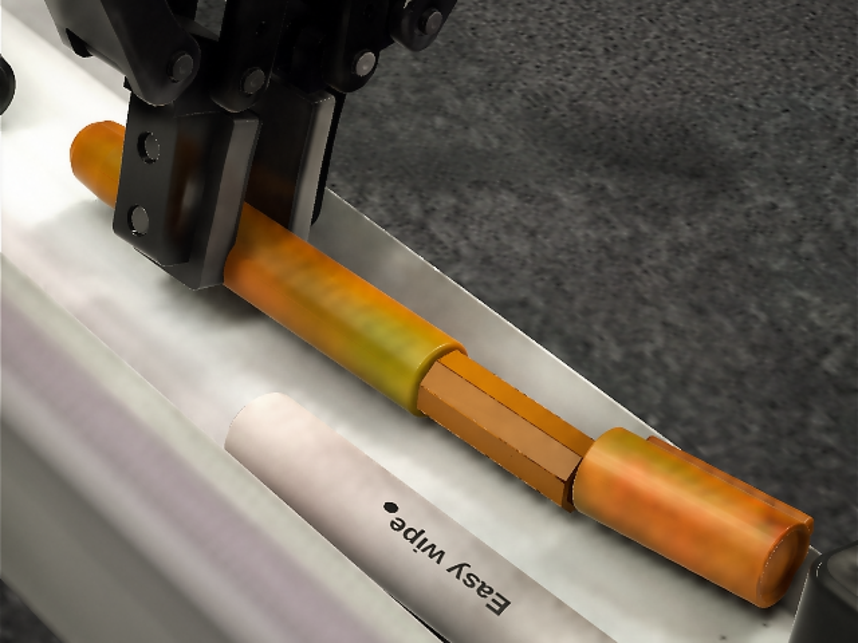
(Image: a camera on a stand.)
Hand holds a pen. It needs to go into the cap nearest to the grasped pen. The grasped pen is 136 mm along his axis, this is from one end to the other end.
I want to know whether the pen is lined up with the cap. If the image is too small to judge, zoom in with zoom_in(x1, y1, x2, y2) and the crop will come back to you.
zoom_in(350, 283, 710, 643)
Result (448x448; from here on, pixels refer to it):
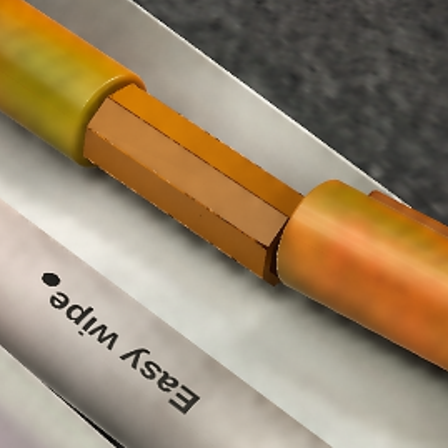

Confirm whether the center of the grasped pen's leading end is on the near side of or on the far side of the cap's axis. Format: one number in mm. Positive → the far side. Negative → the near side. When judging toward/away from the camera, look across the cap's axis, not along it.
2.0

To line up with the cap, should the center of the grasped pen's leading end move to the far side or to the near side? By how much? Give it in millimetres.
2.0 mm to the near side

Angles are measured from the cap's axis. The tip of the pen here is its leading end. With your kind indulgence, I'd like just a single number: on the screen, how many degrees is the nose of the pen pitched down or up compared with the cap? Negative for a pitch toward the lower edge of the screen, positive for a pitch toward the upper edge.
-5°

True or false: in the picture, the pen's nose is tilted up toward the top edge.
False

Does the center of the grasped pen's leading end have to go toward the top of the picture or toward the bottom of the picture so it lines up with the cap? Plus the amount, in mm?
2.7 mm up

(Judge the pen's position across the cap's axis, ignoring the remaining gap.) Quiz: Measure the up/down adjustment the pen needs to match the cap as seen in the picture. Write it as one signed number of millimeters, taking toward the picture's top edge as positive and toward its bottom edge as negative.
+2.7 mm
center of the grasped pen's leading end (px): [295, 245]
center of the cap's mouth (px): [311, 232]
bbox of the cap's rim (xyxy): [278, 184, 343, 279]
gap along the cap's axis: 2.3 mm
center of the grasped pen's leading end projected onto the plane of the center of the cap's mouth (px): [307, 252]
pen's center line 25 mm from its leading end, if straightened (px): [158, 171]
